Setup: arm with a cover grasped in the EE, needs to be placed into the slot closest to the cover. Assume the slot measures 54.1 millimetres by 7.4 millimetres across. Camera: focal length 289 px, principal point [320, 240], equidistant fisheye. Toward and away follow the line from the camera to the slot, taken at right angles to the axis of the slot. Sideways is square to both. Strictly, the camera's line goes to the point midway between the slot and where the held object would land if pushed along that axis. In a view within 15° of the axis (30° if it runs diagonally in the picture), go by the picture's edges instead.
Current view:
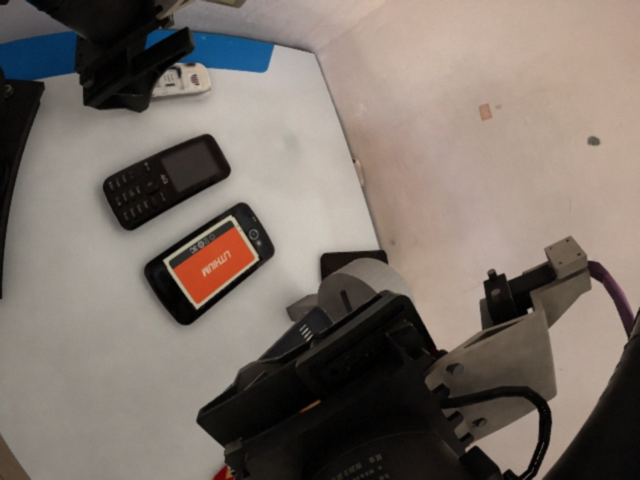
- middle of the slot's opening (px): [352, 318]
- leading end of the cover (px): [334, 325]
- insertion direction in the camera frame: [0.69, -0.32, 0.65]
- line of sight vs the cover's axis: 59.4°
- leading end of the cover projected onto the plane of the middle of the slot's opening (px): [348, 315]
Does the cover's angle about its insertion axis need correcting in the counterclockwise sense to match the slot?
No.
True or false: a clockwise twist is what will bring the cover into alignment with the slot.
True
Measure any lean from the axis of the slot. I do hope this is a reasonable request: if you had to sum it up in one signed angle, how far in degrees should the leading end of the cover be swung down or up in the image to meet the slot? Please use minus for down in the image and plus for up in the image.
-10.1°
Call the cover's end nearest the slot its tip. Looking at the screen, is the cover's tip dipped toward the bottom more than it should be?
No
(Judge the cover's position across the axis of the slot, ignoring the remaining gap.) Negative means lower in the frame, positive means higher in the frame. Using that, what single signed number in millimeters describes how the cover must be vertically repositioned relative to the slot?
-5 mm
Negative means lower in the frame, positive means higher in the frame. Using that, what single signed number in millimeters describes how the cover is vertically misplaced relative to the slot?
+5 mm
